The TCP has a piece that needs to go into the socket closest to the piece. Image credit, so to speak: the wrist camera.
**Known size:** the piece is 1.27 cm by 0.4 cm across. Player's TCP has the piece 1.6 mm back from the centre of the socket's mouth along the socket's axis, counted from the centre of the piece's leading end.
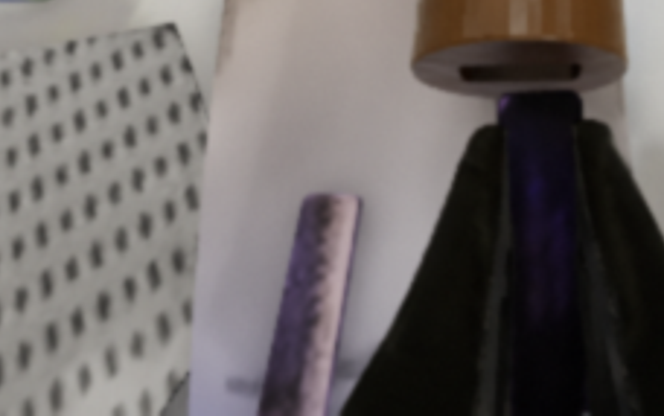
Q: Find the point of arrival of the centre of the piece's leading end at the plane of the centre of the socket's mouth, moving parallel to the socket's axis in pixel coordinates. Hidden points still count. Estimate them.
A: [538, 79]
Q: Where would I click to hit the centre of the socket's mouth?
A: [520, 73]
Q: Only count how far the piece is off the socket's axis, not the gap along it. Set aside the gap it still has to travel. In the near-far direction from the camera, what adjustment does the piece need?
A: Move it nearer the camera.
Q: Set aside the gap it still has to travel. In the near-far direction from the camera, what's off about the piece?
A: It's too far from the camera.
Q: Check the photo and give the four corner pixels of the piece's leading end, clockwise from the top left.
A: [496, 92], [577, 88], [582, 89], [498, 93]
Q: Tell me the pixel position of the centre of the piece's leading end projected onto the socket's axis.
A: [520, 84]
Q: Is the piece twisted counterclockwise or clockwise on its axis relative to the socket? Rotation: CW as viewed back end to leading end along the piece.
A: Clockwise
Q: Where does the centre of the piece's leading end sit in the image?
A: [538, 91]
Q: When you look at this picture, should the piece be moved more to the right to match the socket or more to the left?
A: left
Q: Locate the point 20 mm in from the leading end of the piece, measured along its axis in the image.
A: [543, 245]
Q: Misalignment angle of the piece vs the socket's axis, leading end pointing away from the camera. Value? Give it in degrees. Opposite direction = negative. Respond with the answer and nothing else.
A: -16
